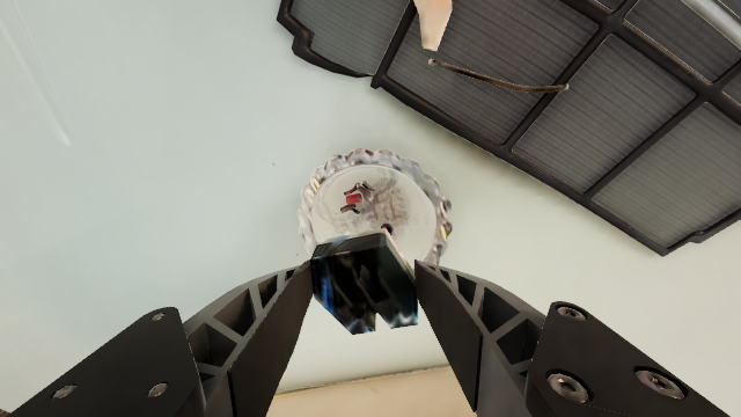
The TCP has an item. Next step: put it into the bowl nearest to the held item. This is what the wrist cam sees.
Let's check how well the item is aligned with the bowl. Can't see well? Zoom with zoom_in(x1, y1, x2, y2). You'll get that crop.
zoom_in(220, 90, 500, 370)
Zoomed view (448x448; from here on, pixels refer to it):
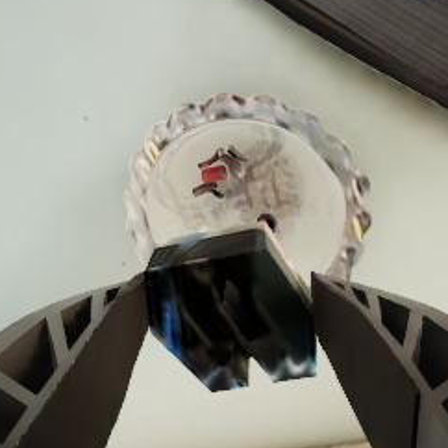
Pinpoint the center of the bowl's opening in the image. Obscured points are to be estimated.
[242, 225]
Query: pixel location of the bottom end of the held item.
[235, 293]
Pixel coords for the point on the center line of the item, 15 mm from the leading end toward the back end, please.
[236, 325]
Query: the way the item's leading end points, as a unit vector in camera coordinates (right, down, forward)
[-0.03, -0.38, 0.92]
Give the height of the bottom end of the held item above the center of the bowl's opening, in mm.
20 mm
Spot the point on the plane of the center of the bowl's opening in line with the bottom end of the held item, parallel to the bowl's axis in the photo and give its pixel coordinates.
[244, 257]
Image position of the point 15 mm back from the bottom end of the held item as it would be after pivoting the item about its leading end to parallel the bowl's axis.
[226, 327]
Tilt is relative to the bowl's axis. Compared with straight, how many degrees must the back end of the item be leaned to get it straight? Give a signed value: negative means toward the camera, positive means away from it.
+6.3°
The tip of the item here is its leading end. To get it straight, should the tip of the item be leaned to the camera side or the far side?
Lean it 6.3° to the camera side.
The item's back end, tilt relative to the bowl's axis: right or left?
right
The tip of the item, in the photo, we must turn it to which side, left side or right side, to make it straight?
right
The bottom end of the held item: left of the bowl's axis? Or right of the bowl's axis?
right
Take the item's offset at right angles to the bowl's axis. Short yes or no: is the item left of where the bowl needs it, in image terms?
No
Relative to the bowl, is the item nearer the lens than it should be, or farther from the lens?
Farther
